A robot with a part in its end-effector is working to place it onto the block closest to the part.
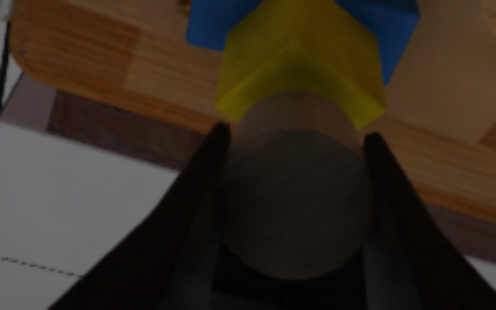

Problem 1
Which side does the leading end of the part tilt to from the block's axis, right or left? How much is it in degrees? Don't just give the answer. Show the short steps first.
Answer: Leading end at [295, 152]
20 mm back along its center line: [294, 187]
If it were straight, that would be at [293, 225]
The difference has a component of 0.5 px right
At about 4.85 px/mm, that's 0.5 / 4.85 = 0.1 mm
Its tail end leans asin(0.1 / 20) = 0° that way
Final answer: 0°
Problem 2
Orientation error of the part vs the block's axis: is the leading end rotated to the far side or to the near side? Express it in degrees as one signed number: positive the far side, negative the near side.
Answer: 29
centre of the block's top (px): [299, 110]
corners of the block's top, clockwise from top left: [210, 108], [295, 40], [389, 112], [303, 168]
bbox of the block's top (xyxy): [210, 40, 389, 168]
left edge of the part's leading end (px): [230, 150]
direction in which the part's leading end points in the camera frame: [0.02, -0.18, 0.98]
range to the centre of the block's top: 15.4 cm
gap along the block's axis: 14.0 mm
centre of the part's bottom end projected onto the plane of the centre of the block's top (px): [296, 110]
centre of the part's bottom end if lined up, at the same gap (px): [298, 152]
